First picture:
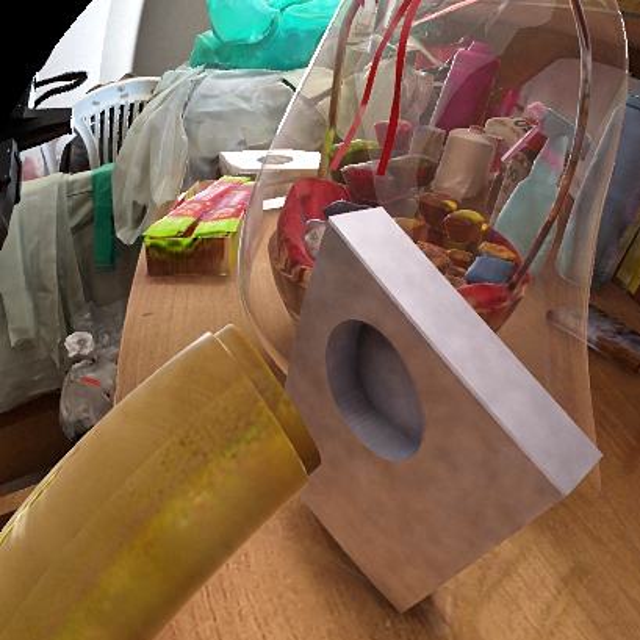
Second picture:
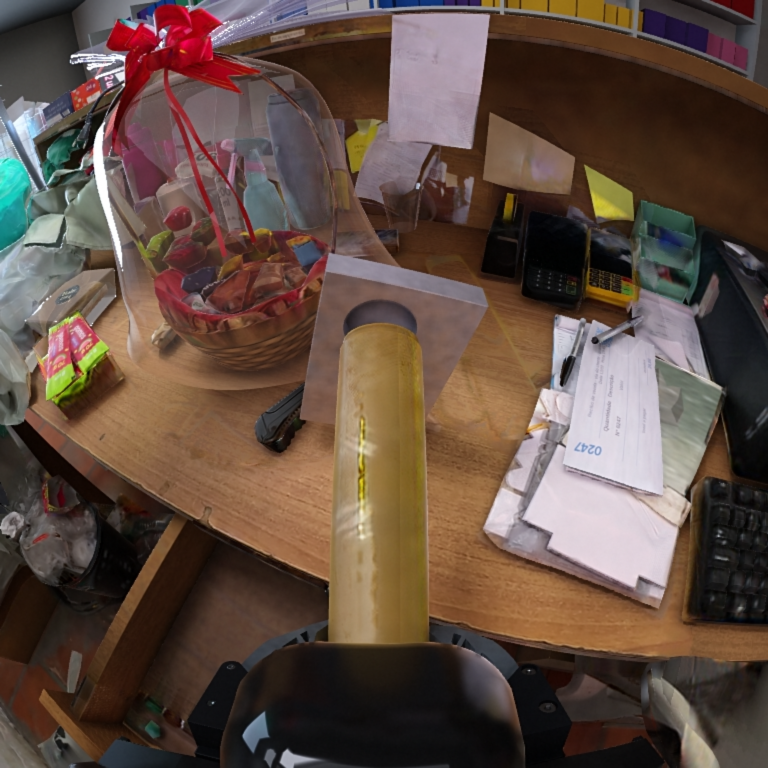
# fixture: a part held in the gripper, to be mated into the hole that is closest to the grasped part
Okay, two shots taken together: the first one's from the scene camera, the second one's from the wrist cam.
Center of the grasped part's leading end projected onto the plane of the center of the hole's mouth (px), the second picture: (380, 305)
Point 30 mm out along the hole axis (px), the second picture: (380, 363)
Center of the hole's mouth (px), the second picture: (380, 329)
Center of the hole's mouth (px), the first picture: (369, 393)
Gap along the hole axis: 35.1 mm
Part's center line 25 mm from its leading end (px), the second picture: (380, 387)
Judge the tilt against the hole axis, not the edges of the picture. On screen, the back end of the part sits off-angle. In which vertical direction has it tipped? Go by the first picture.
Down
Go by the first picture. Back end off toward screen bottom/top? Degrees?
Toward screen bottom, 9.0°
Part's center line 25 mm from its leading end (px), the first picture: (190, 465)
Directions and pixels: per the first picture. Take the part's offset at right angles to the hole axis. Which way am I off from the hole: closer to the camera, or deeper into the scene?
Closer to the camera.
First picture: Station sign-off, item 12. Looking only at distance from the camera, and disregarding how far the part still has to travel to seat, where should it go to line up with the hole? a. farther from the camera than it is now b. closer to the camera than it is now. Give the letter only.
a
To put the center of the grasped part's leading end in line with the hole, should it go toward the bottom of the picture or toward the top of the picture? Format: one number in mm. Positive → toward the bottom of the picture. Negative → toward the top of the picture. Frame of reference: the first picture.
+11.7
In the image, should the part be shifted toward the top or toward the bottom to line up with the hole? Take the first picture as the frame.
Toward the bottom
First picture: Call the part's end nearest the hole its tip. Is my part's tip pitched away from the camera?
No.
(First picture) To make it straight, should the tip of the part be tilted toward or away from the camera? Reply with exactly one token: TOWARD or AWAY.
AWAY
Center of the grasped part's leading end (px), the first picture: (270, 397)
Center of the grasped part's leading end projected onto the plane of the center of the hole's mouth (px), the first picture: (378, 344)
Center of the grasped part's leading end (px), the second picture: (381, 344)
